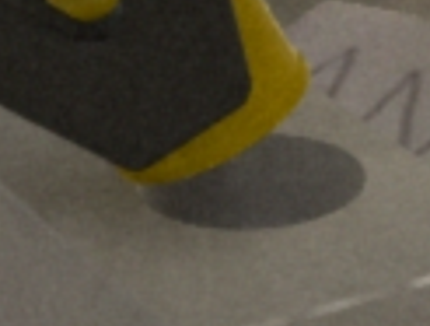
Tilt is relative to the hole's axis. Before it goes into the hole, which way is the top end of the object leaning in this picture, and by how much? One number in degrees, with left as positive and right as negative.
24°
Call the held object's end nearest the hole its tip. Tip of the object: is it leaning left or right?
Right.
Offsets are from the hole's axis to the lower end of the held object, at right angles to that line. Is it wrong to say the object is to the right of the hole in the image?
Yes
